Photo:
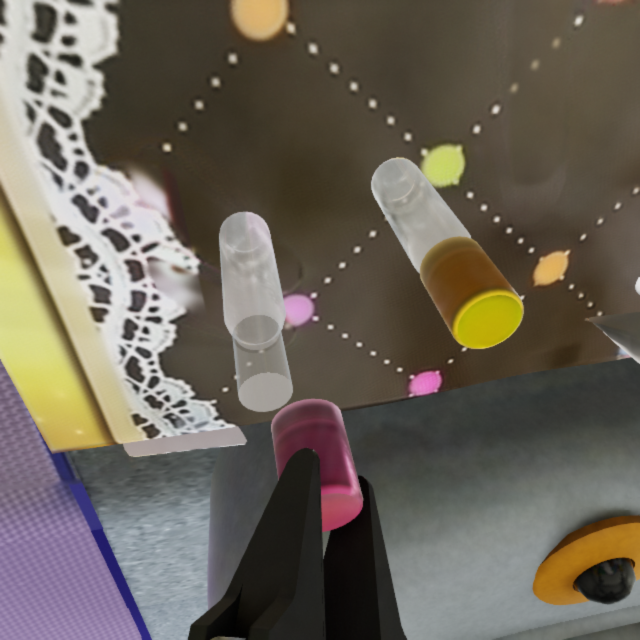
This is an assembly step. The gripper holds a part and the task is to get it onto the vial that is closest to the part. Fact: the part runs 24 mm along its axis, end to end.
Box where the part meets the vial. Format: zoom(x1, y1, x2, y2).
zoom(170, 340, 370, 540)
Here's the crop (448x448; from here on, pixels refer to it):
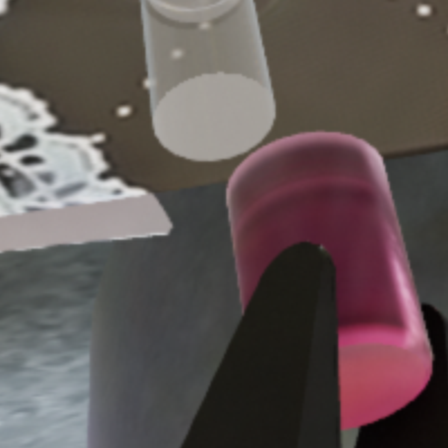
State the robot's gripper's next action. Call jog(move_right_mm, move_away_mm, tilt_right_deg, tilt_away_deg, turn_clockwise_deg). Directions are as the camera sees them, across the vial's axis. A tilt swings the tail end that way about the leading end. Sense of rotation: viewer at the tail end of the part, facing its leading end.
jog(-8.0, -9.1, 1, -4, 0)
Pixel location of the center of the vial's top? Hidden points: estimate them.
(214, 118)
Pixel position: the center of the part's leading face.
(306, 184)
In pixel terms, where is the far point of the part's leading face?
(313, 231)
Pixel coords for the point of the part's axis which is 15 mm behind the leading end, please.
(331, 308)
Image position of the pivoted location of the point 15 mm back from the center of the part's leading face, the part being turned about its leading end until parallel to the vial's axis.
(331, 301)
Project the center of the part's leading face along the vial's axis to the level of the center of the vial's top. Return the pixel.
(301, 162)
